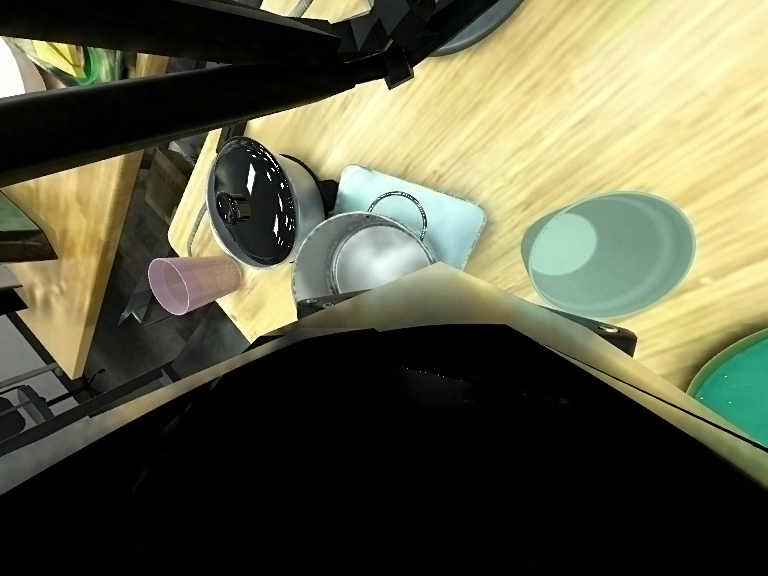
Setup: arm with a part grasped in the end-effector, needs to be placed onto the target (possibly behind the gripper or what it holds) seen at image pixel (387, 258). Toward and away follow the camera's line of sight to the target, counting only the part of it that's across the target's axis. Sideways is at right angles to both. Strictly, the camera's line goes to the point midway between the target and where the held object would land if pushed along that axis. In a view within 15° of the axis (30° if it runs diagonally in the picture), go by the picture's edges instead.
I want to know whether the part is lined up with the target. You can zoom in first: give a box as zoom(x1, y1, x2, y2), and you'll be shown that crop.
zoom(270, 100, 580, 410)
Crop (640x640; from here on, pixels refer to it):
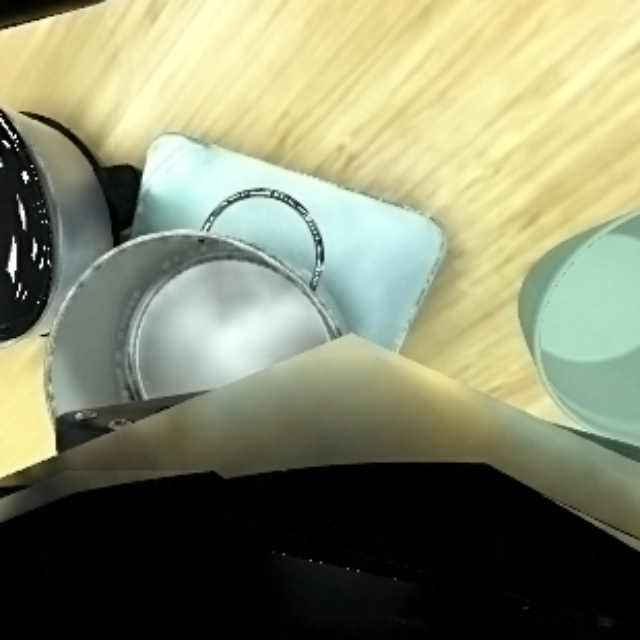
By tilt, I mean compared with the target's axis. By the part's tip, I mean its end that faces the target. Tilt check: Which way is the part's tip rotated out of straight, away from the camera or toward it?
The tip is rotated 5° away from the camera.
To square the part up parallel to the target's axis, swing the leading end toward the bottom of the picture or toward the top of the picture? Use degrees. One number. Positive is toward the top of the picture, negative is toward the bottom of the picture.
-3
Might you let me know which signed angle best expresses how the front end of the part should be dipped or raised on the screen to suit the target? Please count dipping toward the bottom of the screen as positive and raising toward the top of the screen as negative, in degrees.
+3°
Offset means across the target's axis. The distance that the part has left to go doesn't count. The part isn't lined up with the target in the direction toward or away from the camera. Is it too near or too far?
Too far
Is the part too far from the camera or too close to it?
Too far from the camera, by 7 mm.
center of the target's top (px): (241, 327)
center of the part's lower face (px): (230, 366)
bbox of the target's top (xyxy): [94, 124, 457, 509]
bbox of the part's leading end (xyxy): [130, 251, 342, 466]
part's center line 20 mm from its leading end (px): (218, 377)
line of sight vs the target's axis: 22 deg
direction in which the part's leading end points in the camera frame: [0.25, -0.29, 0.92]
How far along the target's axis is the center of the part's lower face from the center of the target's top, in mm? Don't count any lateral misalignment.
Can't tell exactly at this size: roughly 0 to 24 mm. A closer look would settle it.
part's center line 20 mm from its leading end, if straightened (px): (214, 376)
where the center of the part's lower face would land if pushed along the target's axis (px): (244, 356)
